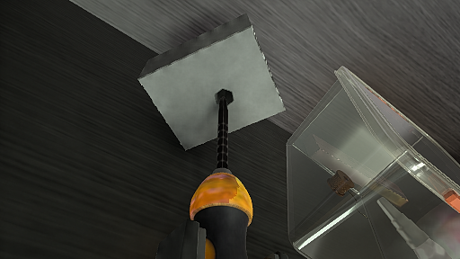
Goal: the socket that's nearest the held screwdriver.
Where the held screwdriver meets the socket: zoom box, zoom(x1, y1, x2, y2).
zoom(160, 50, 260, 150)
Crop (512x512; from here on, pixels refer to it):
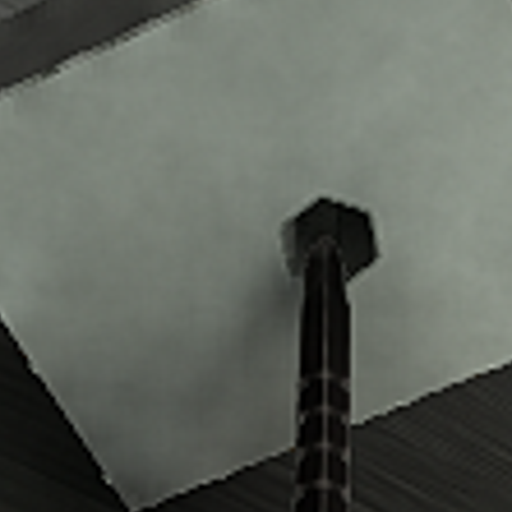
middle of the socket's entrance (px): (330, 243)
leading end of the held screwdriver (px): (326, 238)
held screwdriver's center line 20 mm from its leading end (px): (324, 356)
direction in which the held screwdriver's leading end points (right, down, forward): [0.00, -0.70, 0.71]
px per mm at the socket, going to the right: 8.6
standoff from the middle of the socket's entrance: 2.1 mm
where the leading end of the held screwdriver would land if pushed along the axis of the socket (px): (326, 230)
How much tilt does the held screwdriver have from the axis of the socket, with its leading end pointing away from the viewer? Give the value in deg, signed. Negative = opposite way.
-13
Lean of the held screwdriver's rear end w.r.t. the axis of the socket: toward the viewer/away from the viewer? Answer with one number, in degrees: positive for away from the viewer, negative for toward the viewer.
13
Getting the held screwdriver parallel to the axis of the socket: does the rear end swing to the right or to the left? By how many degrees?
right, 2°
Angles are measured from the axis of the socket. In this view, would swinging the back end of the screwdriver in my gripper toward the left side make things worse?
Yes
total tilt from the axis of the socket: 13°
